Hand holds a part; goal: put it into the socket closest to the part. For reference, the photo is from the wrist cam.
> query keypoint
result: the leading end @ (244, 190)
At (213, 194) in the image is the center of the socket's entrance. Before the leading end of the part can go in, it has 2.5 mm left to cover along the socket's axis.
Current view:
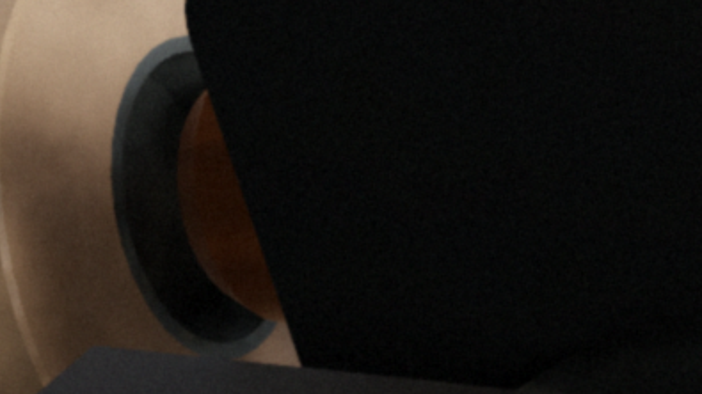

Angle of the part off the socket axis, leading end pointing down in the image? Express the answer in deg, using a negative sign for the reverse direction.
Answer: -1
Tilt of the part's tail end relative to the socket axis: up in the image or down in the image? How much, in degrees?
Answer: down, 1 deg
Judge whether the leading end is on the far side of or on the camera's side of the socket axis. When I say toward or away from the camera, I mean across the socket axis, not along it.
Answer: far side
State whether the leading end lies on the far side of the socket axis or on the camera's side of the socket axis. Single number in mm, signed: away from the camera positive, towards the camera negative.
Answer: 3.9
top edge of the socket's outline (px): (189, 51)
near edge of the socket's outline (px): (124, 209)
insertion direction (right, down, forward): [-0.83, 0.21, 0.51]
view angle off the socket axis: 56 deg
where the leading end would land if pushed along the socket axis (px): (229, 192)
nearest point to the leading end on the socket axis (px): (228, 191)
